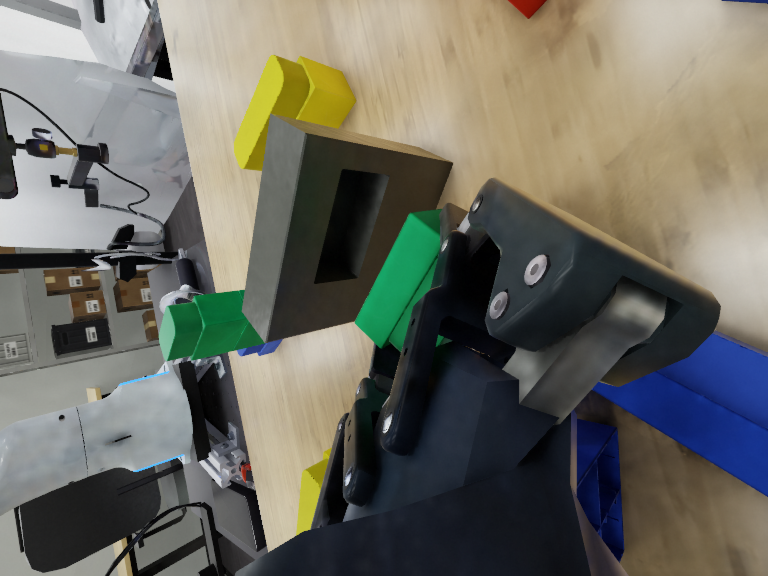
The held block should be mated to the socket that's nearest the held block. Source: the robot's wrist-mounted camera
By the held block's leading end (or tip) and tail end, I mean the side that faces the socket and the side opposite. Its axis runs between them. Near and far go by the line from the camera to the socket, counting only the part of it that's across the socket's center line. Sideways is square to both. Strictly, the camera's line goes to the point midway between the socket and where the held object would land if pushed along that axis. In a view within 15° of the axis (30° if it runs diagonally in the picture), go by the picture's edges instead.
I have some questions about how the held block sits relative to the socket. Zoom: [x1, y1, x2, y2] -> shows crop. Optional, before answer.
[220, 100, 490, 370]
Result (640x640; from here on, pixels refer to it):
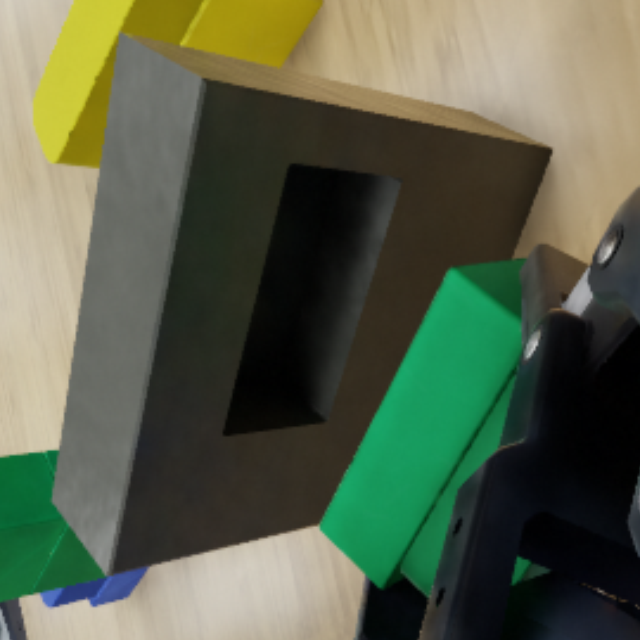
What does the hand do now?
Swing the held block's tail end 3 degrees up in the image and 13 degrees towards the camera, pivoting on its leading end. Move the held block 0.6 mm away from the camera. Then slide it straight in.
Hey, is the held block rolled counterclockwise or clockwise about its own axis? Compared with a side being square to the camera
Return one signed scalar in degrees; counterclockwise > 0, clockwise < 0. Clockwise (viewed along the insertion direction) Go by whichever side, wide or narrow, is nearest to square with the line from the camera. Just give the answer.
31
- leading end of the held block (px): (423, 396)
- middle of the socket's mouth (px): (310, 309)
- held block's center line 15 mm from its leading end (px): (478, 443)
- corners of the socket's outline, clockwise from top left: (289, 162), (403, 178), (327, 422), (221, 436)
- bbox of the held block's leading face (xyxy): [316, 255, 537, 529]
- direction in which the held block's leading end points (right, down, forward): [-0.69, -0.62, 0.36]
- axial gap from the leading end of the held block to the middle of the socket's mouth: 39.5 mm
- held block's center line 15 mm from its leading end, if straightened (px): (475, 435)
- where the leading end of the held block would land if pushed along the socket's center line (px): (308, 309)
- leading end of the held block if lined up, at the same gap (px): (426, 396)
